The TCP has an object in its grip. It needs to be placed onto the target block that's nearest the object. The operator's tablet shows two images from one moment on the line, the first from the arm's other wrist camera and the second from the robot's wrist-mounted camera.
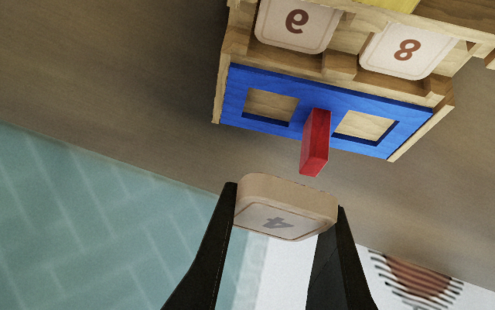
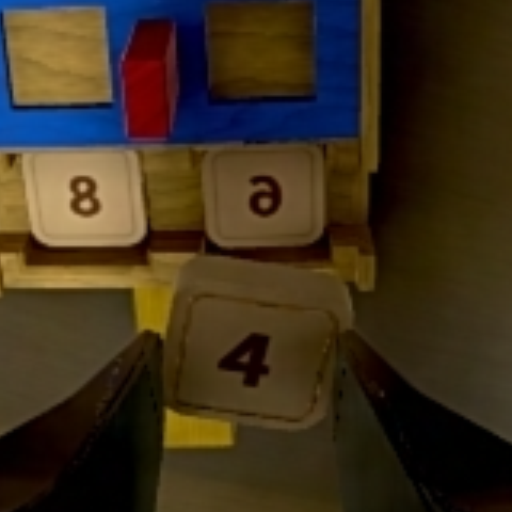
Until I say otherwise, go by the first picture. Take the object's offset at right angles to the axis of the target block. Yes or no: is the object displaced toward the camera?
No
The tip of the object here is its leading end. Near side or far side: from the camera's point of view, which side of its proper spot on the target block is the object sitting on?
Far side
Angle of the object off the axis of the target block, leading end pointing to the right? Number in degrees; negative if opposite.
0
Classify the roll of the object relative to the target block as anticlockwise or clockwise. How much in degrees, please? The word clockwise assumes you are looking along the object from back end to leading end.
13° clockwise
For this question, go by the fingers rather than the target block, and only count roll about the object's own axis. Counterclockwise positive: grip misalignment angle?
-12°
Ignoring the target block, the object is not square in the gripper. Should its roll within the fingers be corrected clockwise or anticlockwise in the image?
Anticlockwise
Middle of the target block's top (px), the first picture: (296, 22)
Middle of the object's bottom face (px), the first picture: (277, 198)
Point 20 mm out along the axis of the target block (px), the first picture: (291, 64)
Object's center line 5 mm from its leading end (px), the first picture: (275, 214)
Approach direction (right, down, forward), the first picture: [0.16, -0.86, 0.48]
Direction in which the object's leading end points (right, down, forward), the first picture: [0.16, -0.87, 0.47]
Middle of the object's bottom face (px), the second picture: (252, 332)
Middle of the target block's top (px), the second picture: (264, 195)
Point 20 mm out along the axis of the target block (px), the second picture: (265, 240)
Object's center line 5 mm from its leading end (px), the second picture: (252, 351)
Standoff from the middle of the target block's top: 64.1 mm
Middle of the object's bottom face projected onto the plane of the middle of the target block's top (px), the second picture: (250, 162)
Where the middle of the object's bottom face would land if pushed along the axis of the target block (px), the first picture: (297, 41)
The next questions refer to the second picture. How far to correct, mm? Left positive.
-2.8 mm
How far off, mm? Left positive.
2.8 mm
